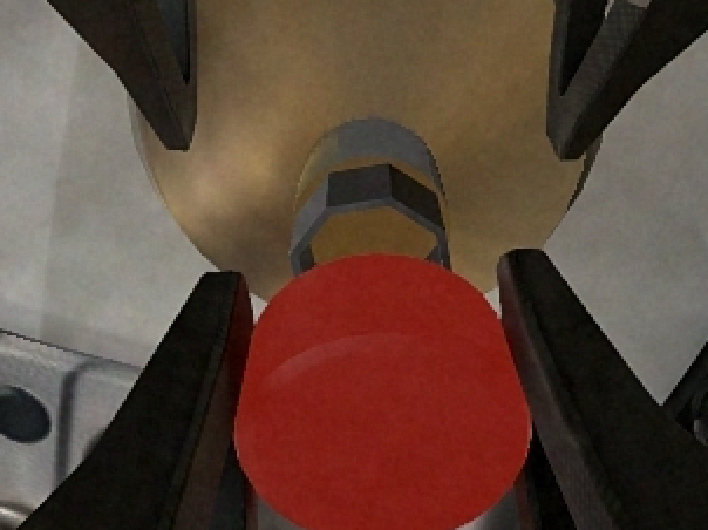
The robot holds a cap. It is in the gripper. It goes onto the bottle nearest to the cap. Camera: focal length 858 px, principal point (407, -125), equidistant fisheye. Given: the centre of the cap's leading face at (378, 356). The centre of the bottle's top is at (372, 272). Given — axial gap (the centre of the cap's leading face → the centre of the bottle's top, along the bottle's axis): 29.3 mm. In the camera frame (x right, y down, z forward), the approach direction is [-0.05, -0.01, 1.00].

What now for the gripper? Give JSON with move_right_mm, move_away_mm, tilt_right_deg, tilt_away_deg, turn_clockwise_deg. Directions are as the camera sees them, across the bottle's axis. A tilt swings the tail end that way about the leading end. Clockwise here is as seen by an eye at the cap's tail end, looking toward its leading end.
{"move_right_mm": -0.2, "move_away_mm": 2.5, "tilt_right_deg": -1, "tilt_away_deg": 0, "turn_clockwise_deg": 0}
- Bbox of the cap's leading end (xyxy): [252, 248, 503, 449]
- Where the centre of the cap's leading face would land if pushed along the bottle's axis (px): (373, 258)
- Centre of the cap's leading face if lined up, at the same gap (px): (376, 372)
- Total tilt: 1°
